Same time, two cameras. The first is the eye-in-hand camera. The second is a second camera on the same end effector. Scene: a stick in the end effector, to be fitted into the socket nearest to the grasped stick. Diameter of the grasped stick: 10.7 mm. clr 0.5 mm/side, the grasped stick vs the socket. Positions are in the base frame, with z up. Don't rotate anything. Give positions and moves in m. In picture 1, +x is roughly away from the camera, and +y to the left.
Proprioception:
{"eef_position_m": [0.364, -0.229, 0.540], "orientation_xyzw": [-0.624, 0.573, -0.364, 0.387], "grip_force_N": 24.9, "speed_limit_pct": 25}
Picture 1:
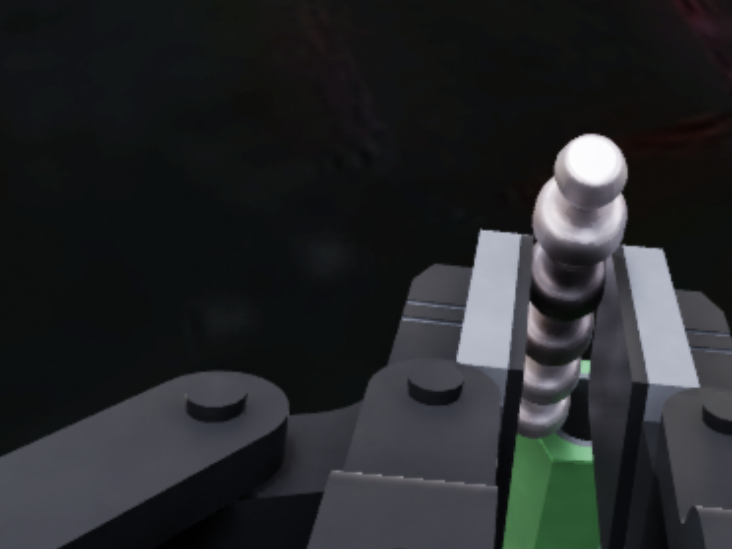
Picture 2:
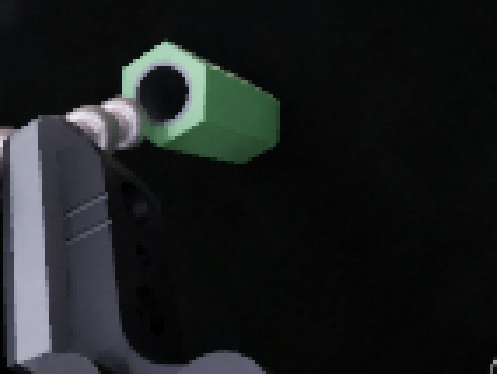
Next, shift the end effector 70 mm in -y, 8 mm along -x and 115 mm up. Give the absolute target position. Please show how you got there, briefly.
Now at [0.364, -0.229, 0.540]
Move by [-0.008, -0.070, 0.115]
x: 0.364 - 0.008 = 0.356
y: -0.229 - 0.070 = -0.299
z: 0.540 + 0.115 = 0.655
So: [0.356, -0.299, 0.655]

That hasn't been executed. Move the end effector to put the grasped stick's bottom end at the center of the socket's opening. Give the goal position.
[0.367, -0.237, 0.537]
